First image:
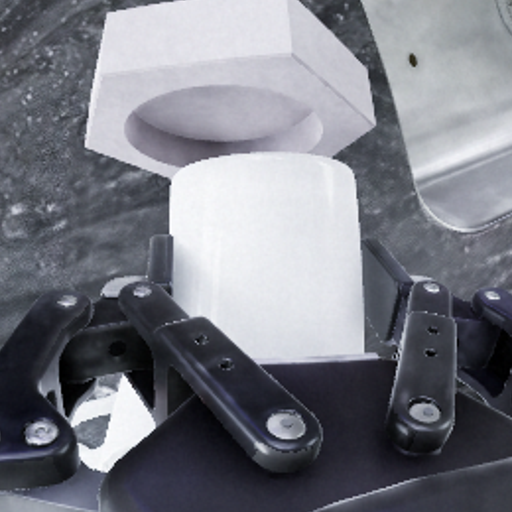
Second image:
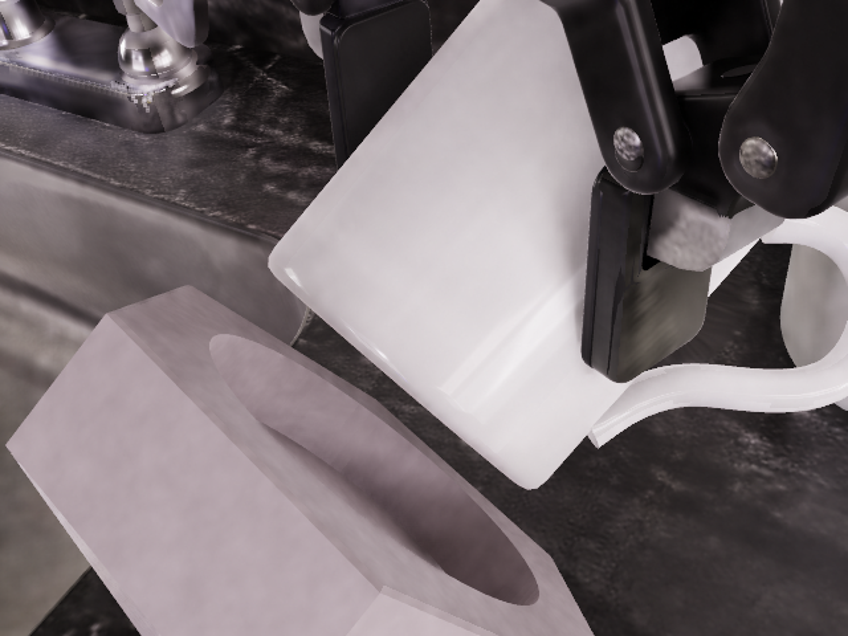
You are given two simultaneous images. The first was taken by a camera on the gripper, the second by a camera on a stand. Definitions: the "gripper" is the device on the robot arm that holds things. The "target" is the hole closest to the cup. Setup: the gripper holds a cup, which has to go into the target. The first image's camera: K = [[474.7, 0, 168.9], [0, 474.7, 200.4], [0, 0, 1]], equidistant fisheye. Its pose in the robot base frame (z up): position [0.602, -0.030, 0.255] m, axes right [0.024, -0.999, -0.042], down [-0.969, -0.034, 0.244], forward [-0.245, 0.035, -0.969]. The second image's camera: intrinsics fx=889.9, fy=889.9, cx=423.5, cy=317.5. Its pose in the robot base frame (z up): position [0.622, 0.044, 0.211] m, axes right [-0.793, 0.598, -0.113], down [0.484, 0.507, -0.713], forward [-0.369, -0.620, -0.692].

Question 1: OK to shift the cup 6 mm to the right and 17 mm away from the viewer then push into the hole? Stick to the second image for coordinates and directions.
No. That move goes the wrong way. Swing the cup's rear end 2° to the left and 6° toward the viewer, pivoting on its leading end. Move the cup 6 mm to the right and 17 mm toward the viewer. Then push it straight in.
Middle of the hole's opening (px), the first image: (223, 136)
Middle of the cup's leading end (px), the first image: (262, 176)
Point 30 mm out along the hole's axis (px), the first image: (222, 219)
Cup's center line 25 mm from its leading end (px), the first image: (264, 245)
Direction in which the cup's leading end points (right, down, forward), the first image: [0.01, -0.98, 0.19]
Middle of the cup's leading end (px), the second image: (396, 379)
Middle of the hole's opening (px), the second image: (378, 460)
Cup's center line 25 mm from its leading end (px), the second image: (481, 279)
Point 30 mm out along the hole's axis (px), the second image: (487, 321)
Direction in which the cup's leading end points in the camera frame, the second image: [-0.65, 0.76, -0.06]
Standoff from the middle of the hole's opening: 11 mm
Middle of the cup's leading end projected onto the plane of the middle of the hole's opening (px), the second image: (361, 423)
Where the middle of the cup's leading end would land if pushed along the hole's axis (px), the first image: (261, 149)
